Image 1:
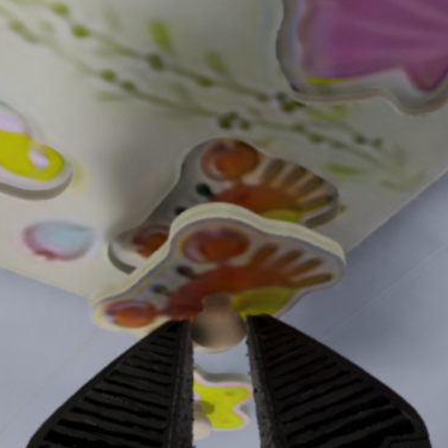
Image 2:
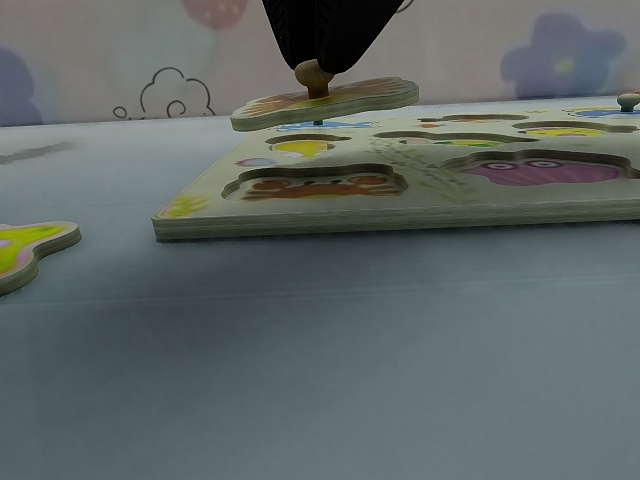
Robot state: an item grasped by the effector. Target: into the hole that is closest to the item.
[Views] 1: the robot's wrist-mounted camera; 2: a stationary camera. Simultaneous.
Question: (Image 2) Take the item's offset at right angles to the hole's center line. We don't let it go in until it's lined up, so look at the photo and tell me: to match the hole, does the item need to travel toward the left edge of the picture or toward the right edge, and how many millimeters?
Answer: Toward the left edge, 4.2 mm

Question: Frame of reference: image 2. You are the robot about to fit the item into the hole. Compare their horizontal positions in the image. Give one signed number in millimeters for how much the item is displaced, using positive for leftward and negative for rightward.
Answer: -4.2 mm

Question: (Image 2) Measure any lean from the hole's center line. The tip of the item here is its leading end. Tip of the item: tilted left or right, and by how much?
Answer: Right by 6°

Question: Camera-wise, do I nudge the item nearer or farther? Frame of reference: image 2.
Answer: nearer

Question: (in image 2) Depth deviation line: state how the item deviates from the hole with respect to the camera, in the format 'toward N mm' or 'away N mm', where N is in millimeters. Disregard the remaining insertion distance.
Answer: away 6.7 mm

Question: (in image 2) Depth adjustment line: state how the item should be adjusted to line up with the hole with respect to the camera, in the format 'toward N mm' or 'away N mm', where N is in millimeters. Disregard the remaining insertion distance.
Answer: toward 6.7 mm

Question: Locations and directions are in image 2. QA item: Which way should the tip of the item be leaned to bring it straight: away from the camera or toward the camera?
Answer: The tip should be leaned 5° toward the camera.

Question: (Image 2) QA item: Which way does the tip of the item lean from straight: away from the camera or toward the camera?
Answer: The tip leans 5° away from the camera.
